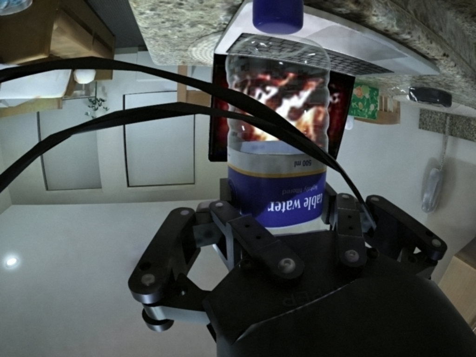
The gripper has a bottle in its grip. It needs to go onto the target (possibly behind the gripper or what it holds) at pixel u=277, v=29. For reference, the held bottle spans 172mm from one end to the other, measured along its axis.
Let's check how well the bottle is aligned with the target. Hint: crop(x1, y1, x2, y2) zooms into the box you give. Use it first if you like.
crop(170, 0, 400, 230)
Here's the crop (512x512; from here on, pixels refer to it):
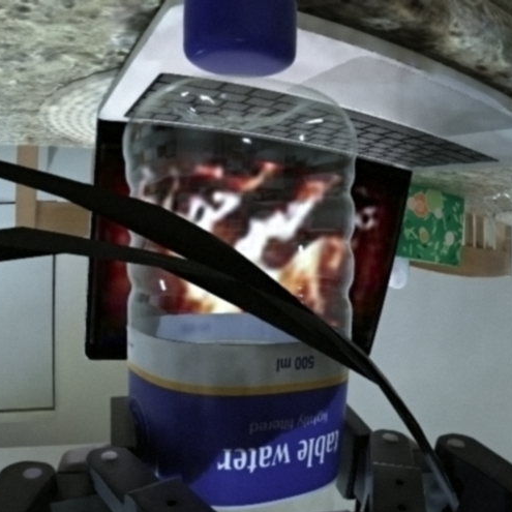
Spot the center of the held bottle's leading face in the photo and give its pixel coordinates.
[236, 100]
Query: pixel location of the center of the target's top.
[239, 65]
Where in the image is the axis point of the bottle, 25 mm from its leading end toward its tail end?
[237, 183]
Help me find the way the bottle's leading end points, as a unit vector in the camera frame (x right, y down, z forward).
[-0.01, -0.96, -0.28]
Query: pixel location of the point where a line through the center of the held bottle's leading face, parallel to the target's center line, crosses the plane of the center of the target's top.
[236, 74]
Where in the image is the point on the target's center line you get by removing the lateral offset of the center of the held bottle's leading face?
[238, 92]
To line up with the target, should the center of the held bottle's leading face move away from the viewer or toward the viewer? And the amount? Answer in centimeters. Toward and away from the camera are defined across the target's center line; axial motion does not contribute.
0.86 cm toward
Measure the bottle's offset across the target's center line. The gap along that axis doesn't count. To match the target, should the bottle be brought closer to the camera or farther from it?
Closer
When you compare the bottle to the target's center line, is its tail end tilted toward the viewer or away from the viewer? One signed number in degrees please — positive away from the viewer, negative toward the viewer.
-1
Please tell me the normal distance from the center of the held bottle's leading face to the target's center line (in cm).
0.86
